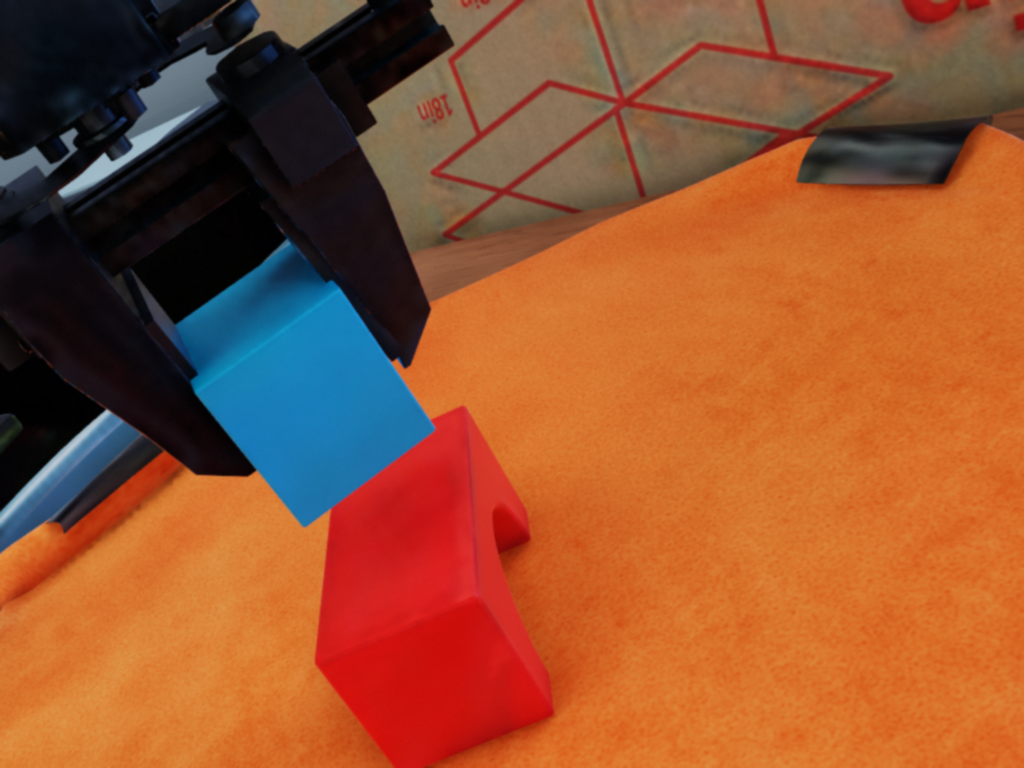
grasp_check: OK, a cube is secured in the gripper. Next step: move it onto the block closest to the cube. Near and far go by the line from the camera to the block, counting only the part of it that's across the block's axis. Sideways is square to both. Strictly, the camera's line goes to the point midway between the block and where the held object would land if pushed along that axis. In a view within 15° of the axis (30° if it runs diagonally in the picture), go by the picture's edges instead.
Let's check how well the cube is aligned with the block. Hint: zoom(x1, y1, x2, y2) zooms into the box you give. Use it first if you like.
zoom(0, 158, 610, 768)
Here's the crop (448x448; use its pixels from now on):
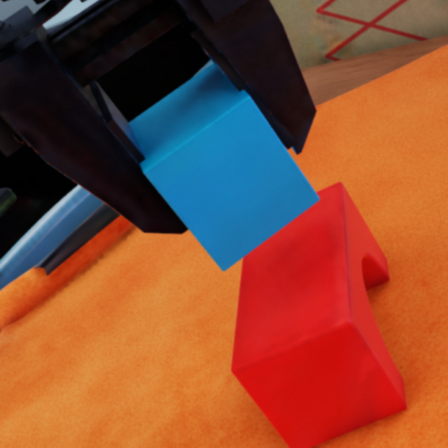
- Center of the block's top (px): [291, 265]
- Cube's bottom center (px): [255, 209]
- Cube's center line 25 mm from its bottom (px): [194, 127]
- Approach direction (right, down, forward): [0.43, 0.77, 0.47]
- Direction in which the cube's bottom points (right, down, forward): [0.46, 0.74, 0.50]
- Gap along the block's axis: 18 mm
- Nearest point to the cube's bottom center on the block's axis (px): [254, 209]
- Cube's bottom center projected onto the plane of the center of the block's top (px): [291, 264]

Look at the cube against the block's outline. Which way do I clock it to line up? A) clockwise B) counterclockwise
A

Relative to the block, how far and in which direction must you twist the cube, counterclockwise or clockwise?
Twist it 19.7° clockwise.

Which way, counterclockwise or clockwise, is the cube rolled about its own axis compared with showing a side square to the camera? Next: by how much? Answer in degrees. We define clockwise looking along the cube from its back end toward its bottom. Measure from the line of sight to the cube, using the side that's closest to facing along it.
Clockwise, 1.2°

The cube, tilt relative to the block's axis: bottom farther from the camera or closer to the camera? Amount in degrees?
Farther, 1.5°

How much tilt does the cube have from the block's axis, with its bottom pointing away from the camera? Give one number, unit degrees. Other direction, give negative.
1.5

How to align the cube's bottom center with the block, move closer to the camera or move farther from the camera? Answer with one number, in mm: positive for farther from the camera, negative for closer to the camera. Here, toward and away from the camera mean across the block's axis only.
0

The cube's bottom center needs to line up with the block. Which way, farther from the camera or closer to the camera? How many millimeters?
0 mm

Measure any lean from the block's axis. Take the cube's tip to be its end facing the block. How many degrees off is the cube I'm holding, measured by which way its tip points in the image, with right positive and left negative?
2.8°
